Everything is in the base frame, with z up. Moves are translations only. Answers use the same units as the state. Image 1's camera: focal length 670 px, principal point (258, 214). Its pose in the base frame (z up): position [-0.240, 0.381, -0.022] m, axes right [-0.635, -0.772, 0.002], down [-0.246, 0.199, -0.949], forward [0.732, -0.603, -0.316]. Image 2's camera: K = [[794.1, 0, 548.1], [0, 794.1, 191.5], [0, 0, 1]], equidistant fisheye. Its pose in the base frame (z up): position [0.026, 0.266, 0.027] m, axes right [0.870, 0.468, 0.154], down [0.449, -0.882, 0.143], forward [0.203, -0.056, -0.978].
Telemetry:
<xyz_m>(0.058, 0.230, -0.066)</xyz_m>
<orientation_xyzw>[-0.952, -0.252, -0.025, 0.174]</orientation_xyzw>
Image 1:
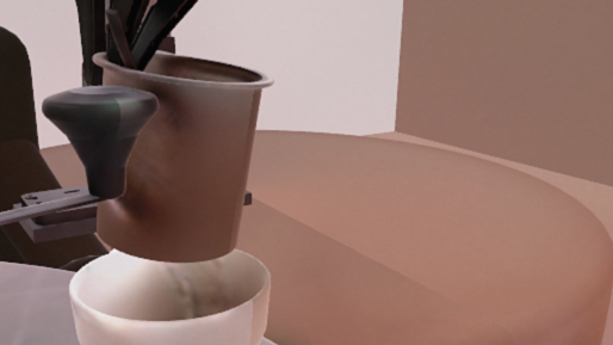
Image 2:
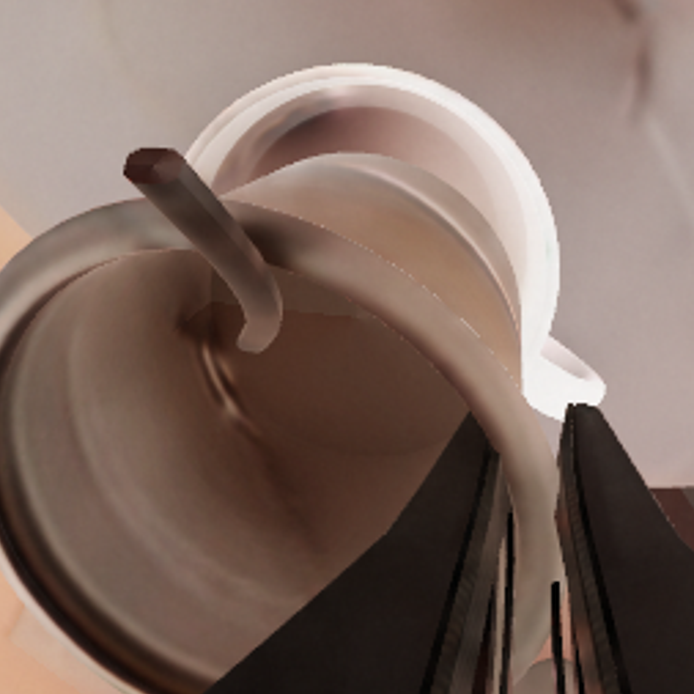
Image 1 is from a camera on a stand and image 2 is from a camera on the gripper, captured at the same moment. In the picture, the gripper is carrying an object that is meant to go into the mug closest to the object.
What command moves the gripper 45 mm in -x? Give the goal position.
(0.013, 0.230, -0.066)
